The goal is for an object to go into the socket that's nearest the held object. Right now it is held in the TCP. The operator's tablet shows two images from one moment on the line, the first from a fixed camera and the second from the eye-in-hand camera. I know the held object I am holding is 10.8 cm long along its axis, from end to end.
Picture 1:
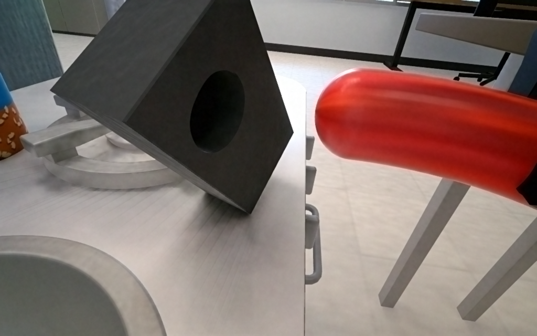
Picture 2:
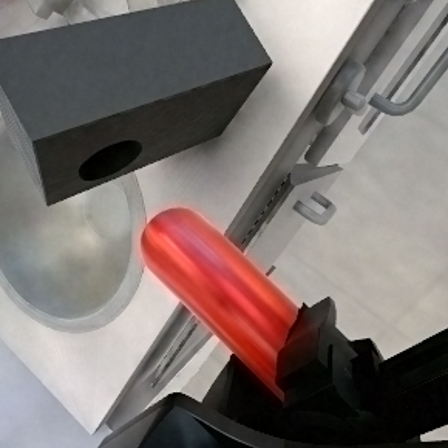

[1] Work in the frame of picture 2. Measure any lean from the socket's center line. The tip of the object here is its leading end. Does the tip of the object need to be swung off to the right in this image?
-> Yes.
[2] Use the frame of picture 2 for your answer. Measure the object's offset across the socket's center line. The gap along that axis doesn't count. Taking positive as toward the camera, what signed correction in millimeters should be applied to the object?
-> -13 mm
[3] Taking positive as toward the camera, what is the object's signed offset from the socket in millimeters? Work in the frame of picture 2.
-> +13 mm
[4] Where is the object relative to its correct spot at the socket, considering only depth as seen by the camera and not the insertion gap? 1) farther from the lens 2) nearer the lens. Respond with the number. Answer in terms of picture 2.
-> 2
